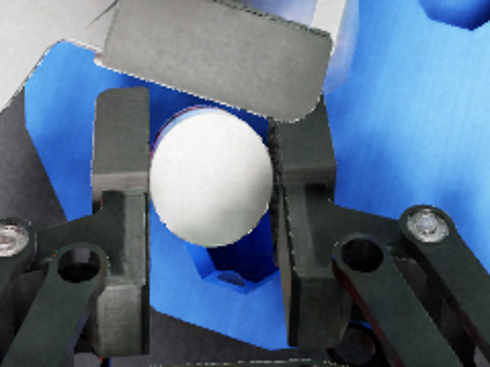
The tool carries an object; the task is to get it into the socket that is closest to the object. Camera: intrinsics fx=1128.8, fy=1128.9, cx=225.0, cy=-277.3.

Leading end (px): (202, 161)
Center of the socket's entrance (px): (239, 229)
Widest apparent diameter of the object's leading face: 113 px
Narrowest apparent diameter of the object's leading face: 105 px
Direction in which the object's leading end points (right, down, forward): [-0.06, 0.29, 0.96]
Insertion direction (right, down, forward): [0.12, 0.36, 0.93]
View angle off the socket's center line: 7 degrees
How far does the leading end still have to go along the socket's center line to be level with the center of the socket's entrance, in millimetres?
Hard to tell from nearly end-on: about 0 to 20 mm. A side view would settle it.
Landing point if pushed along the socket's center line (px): (207, 161)
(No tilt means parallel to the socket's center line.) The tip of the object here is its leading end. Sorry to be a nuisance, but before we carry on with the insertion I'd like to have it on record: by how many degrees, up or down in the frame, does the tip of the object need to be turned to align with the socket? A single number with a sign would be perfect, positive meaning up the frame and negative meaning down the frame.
-4°
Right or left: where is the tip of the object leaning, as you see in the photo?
left
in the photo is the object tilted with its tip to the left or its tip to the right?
left
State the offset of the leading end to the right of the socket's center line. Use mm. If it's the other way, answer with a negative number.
-5.6
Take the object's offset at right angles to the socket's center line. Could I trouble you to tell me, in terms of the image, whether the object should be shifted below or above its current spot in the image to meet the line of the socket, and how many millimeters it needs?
Below, 10.8 mm
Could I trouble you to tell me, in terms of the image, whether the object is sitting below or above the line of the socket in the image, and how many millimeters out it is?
Above, 10.8 mm
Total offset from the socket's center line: 12.2 mm
